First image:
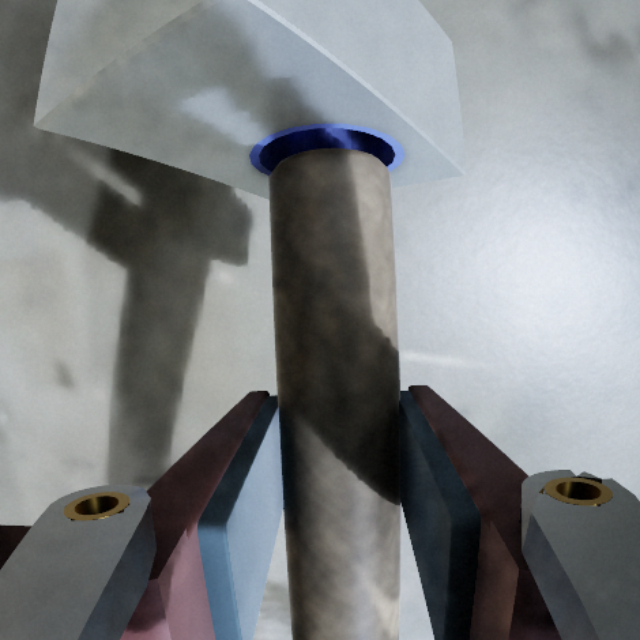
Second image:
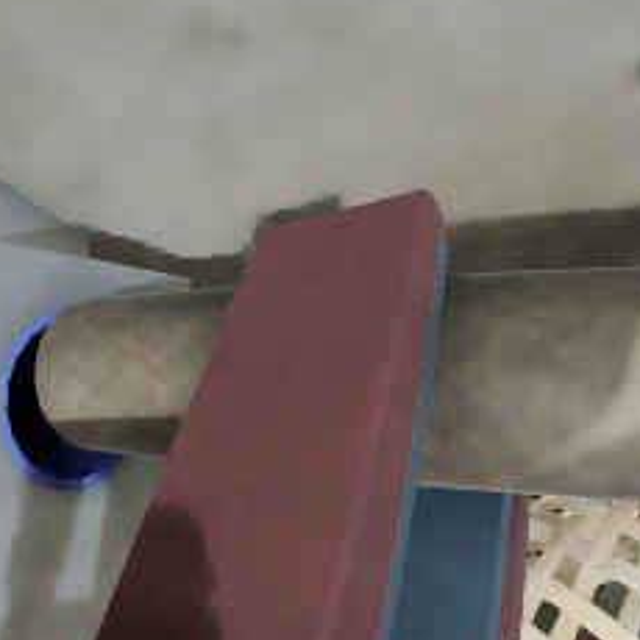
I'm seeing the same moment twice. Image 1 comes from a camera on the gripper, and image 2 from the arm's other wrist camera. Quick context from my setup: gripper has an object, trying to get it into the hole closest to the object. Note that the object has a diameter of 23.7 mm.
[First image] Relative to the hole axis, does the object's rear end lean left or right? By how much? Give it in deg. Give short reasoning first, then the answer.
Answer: Leading end at (329, 168)
50 mm back along its center line: (339, 419)
If it were straight, that would be at (334, 420)
The difference has a component of 5.0 px right
At about 5.24 px/mm, that's 5.0 / 5.24 = 1.0 mm
Its rear end leans asin(1.0 / 50) = 1° that way, so its leading end points left
=> 1 degree right
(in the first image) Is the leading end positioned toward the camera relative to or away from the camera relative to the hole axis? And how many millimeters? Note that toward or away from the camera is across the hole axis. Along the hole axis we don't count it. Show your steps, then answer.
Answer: The first image: leading end at (329, 168), hole at (327, 157)
The second image: leading end at (89, 373), hole at (74, 399)
Let g be the gap along the axis, d the offset away from the first image's camera, and s the offset to the right in the first image
s ≈ 0.4 mm
In the first image it looks 2.3 mm out along the axis: 0.91 g + 0.41 d = 2.3
In the second image it looks -4.4 mm across the axis (down is positive): -0.86 d - 0.51 s = -4.4
Solving: g = 0.3 mm, d = 4.9 mm
=> 4.9 mm away
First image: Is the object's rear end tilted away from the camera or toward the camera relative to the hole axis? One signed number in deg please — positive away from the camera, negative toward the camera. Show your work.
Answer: If it were straight, the object would be seen about 67° from end-on
It's seen about 68° from end-on
Its rear end leans 68 - 67 = 1° away from the camera, so its leading end points toward the camera
=> 1
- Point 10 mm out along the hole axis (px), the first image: (328, 205)
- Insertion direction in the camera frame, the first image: [-0.02, -0.99, -0.11]
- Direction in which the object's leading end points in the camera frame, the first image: [-0.04, -0.99, -0.13]
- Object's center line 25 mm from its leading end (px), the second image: (202, 376)
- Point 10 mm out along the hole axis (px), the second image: (115, 403)
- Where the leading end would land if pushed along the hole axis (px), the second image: (87, 373)
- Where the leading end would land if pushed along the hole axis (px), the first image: (329, 167)
